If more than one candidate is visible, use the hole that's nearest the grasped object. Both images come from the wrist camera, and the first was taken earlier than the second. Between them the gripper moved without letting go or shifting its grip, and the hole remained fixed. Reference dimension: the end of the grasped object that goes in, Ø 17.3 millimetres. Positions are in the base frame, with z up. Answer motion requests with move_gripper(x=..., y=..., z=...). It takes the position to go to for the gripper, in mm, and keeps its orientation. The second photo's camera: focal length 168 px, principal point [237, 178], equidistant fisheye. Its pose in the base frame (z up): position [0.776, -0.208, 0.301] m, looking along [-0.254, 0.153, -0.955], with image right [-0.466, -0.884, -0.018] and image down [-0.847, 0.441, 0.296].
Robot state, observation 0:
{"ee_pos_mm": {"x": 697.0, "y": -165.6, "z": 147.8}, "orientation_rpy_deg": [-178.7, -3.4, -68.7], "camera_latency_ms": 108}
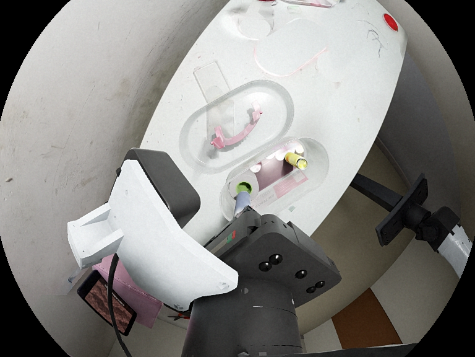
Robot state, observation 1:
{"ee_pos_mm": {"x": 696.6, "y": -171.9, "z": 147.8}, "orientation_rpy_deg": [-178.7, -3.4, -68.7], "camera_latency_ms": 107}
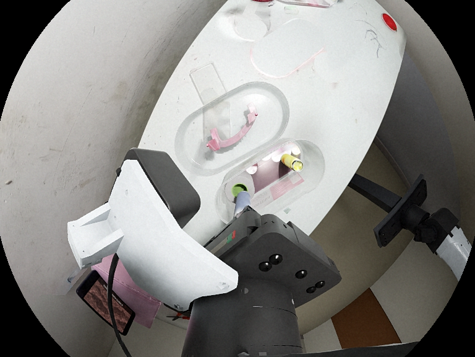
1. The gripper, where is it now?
{"x": 696.6, "y": -171.9, "z": 147.8}
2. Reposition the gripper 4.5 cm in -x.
move_gripper(x=651.6, y=-171.9, z=147.8)
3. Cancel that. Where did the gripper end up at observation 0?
{"x": 697.0, "y": -165.6, "z": 147.8}
